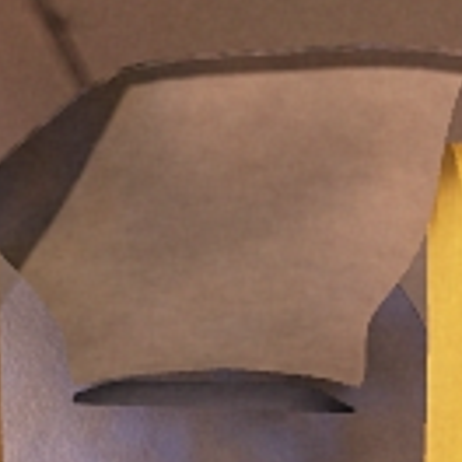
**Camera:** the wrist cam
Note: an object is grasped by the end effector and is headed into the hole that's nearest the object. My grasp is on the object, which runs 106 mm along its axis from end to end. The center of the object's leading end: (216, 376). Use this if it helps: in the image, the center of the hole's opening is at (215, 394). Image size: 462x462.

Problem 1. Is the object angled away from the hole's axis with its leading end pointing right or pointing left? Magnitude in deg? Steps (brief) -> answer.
Leading end at (216, 376)
50 mm back along its center line: (219, 280)
If it were straight, that would be at (248, 278)
The difference has a component of 27.6 px left
At about 6.63 px/mm, that's 27.6 / 6.63 = 4.2 mm
Its back end leans asin(4.2 / 50) = 5° that way, so its leading end points right
Final answer: right, 5°

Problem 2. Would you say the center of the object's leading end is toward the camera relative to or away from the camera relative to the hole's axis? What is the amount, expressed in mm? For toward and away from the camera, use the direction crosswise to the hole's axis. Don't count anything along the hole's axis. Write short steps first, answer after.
Leading end at (216, 376), hole at (215, 394)
Gap along the axis ≈ 4.7 mm
Pushed straight in, it lands at (214, 383)
Its miss has a component of 10.1 px away from the camera
Scale that way ≈ 4.67 px/mm
Offset = 10.1 / 4.67 = 2.2 mm
Final answer: away, 2.2 mm

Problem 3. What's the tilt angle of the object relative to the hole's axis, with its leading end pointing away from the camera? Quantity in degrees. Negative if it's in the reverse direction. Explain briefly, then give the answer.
If it were straight, the object would be seen about 18° from end-on
It's seen about 17° from end-on
Its back end leans 18 - 17 = 1° toward the camera, so its leading end points away from the camera
Final answer: 1

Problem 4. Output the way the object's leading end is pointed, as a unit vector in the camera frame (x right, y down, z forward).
[0.00, 0.35, 0.94]

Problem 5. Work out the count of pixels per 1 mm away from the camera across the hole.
4.7
